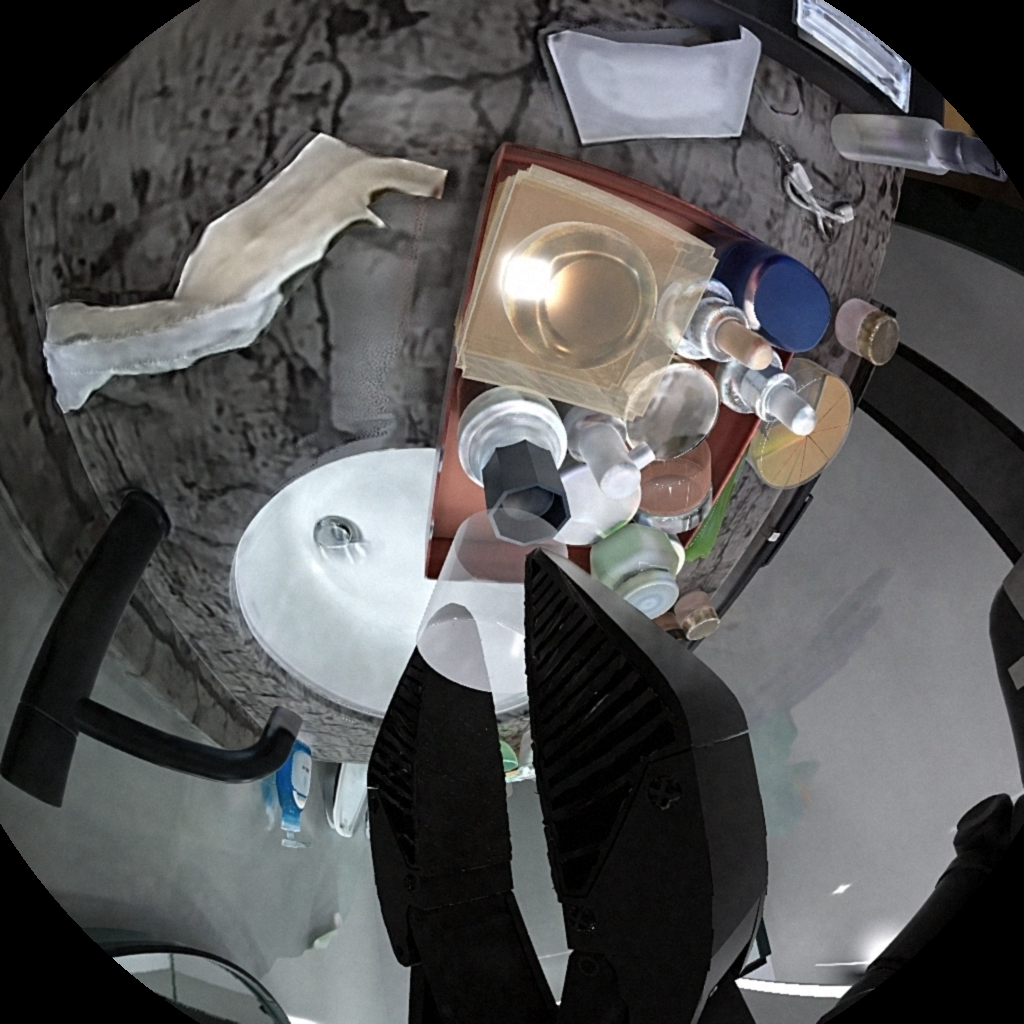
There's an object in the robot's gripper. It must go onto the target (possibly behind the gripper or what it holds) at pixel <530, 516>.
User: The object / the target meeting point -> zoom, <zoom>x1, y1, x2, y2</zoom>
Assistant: <zoom>330, 340, 660, 670</zoom>
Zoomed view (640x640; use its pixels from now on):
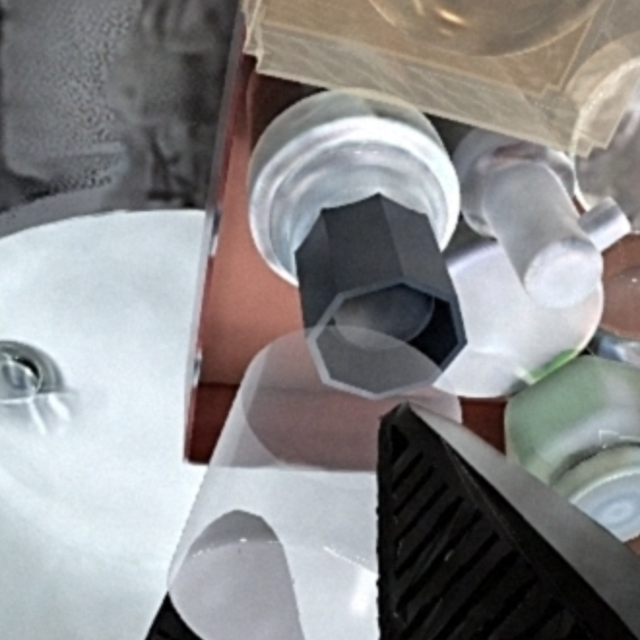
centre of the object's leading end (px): (349, 414)
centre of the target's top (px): (388, 341)
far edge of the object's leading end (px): (364, 489)
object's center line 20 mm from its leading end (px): (322, 526)
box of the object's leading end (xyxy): [241, 326, 461, 488]
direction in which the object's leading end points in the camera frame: [0.16, -0.61, 0.78]
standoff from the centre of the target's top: 15.9 mm
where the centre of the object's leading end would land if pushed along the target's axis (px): (336, 339)
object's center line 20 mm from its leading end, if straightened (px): (370, 531)

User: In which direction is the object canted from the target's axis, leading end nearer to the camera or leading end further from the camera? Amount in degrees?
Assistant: 6.1° further

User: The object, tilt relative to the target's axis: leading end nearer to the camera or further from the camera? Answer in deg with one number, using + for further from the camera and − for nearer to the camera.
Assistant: 6.1

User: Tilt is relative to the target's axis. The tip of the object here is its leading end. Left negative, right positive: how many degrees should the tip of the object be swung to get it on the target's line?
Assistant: -16.1°

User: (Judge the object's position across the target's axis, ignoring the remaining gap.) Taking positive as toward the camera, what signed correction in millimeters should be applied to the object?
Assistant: -2.7 mm

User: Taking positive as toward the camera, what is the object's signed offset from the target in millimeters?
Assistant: +2.7 mm
